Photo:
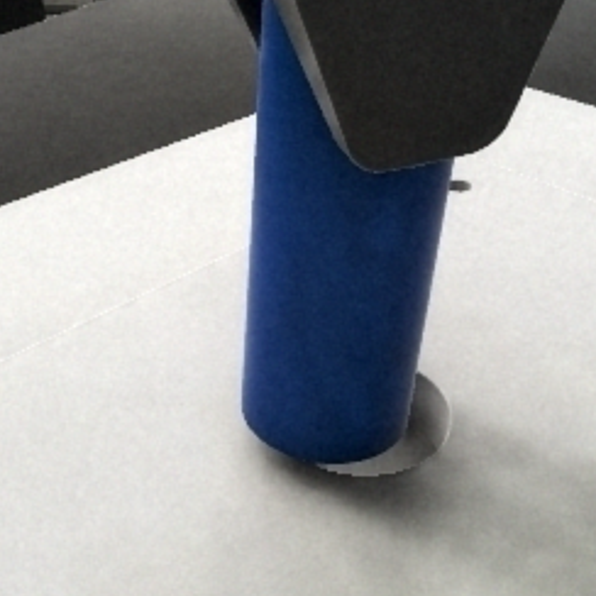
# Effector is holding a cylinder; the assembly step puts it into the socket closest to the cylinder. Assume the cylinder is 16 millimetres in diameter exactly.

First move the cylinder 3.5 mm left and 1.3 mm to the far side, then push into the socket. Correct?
No. That move goes the wrong way. Tilt the cylinder's tail end 5 degrees left, pivoting on its leading end. Shift the cylinder 3.5 mm right and 1.3 mm to the far side. Then guide it straight in.
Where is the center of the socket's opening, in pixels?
[360, 410]
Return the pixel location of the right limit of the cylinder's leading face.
[407, 417]
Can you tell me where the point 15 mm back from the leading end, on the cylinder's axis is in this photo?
[339, 276]
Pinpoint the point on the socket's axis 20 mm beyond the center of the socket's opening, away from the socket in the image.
[364, 231]
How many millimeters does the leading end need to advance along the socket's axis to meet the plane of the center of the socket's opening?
1.1 mm
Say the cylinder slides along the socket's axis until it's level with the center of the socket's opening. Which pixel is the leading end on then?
[323, 417]
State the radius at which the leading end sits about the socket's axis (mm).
3.7 mm
